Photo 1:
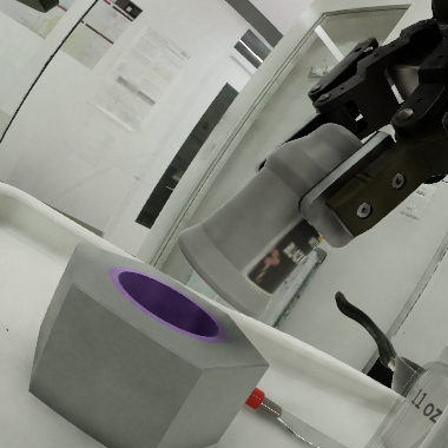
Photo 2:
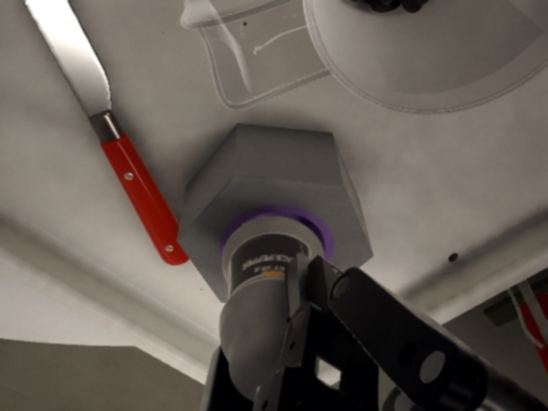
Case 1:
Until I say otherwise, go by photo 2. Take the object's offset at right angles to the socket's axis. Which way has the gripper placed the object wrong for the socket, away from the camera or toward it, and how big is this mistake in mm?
Toward the camera, 11.8 mm.
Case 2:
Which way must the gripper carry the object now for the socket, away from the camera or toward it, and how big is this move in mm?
Away from the camera, 11.8 mm.
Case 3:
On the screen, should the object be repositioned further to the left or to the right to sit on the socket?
It should be repositioned further to the right.
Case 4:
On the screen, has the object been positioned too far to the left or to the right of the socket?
It has been positioned too far to the left.
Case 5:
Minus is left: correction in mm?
1.8 mm
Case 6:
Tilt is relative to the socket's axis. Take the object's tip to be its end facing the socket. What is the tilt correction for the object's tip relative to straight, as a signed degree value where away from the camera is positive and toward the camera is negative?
-14°
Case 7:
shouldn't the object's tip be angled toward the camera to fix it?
yes
